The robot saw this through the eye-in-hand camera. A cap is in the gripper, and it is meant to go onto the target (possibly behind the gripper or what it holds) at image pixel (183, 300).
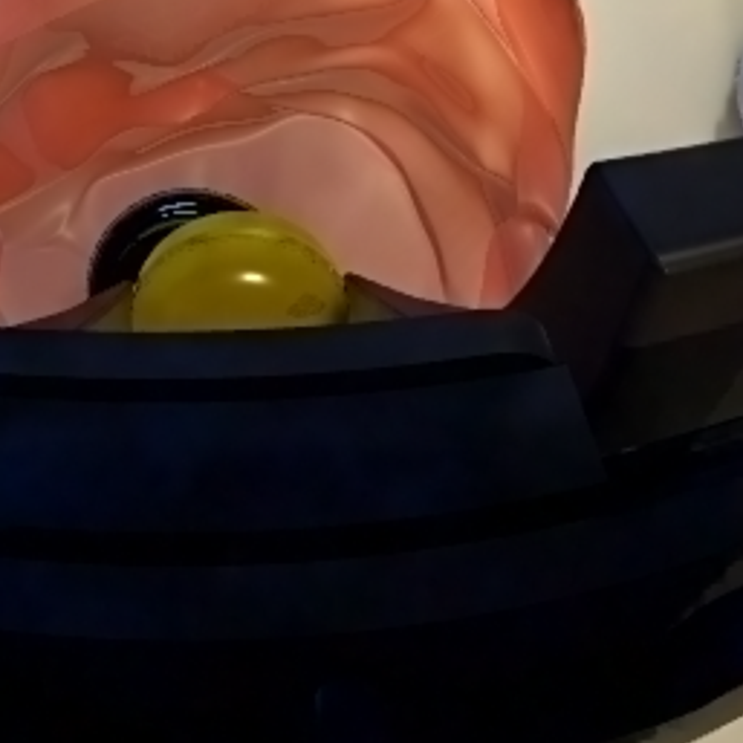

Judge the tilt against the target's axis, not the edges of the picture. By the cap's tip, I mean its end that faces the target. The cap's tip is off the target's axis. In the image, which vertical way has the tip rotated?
Up
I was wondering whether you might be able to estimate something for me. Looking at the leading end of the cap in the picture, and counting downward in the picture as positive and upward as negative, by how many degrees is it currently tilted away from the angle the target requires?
-20°
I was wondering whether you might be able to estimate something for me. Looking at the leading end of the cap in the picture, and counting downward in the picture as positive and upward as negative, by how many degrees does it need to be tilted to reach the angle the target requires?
+20°
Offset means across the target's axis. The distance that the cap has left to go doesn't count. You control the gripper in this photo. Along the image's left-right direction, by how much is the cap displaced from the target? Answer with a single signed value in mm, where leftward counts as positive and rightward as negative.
-11 mm
